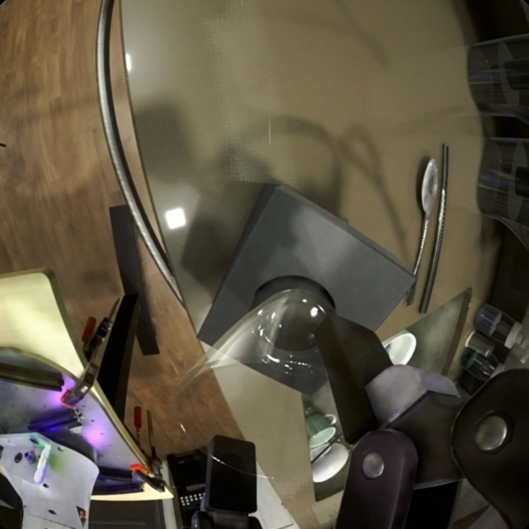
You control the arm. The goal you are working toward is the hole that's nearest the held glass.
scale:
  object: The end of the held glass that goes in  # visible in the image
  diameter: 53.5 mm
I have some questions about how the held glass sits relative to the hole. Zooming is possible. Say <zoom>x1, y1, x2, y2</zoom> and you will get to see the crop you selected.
<zoom>170, 240, 410, 480</zoom>
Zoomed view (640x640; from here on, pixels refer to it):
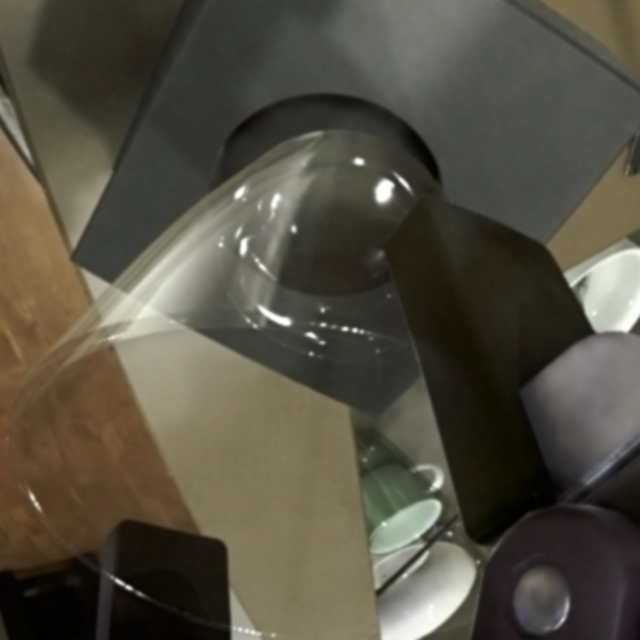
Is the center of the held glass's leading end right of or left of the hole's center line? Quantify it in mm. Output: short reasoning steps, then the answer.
Leading end at [338, 223], hole at [325, 203]
Gap along the axis ≈ 10.5 mm
Pushed straight in, it lands at [340, 198]
Its miss has a component of 15.0 px right
Scale that way ≈ 4.38 px/mm
Offset = 15.0 / 4.38 = 3.4 mm
So: 3.4 mm right
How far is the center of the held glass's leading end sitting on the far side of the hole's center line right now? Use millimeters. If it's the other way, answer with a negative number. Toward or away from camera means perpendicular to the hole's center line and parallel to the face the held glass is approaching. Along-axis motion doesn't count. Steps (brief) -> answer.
Leading end at [338, 223], hole at [325, 203]
Gap along the axis ≈ 10.5 mm
Pushed straight in, it lands at [340, 198]
Its miss has a component of 7.0 px toward the camera
Scale that way ≈ 3.77 px/mm
Offset = 7.0 / 3.77 = 1.9 mm
So: -1.9
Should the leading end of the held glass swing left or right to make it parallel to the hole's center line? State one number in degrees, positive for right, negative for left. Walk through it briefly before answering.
Leading end at [338, 223]
50 mm back along its center line: [311, 395]
If it were straight, that would be at [317, 394]
The difference has a component of 5.3 px left
At about 6.53 px/mm, that's 5.3 / 6.53 = 0.8 mm
Its tail end leans asin(0.8 / 50) = 1° that way, so its leading end points right
So: -1
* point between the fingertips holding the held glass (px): [274, 381]
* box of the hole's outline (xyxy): [209, 93, 442, 295]
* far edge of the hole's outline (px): [313, 295]
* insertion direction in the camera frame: [0.17, -0.33, 0.93]
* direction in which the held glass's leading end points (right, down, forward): [0.19, -0.33, 0.92]
